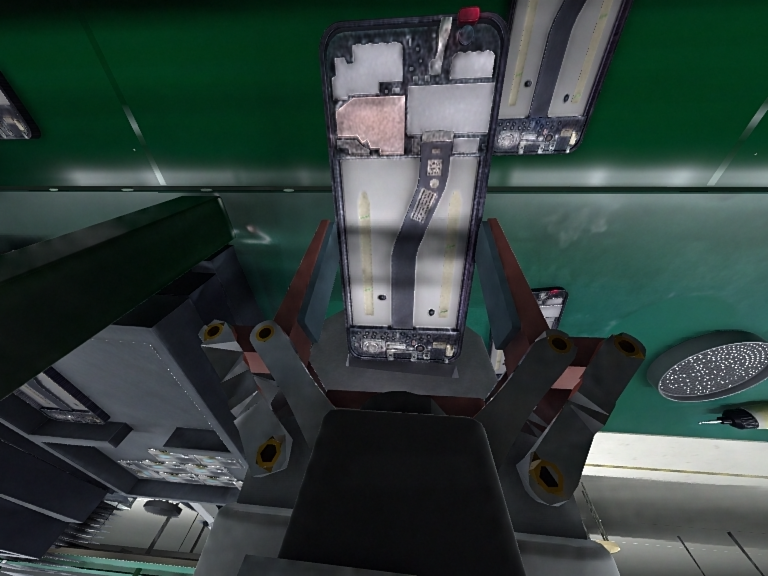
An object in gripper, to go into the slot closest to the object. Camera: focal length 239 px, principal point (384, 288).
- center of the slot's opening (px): (402, 365)
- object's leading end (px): (403, 358)
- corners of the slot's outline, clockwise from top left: (348, 353), (456, 365), (459, 378), (345, 366)
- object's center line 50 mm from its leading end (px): (404, 293)
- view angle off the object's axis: 49 degrees
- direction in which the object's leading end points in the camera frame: [0.01, 0.90, 0.43]
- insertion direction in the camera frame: [-0.08, 0.82, 0.56]
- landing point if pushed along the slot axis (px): (401, 365)
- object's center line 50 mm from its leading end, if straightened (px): (414, 300)
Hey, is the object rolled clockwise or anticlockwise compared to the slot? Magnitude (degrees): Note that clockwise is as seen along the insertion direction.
clockwise, 1 degree
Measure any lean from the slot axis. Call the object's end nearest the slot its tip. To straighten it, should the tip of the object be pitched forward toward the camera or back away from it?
The tip should be pitched back away from the camera.
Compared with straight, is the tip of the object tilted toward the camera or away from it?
The tip is tilted 8° toward the camera.
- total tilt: 10 degrees
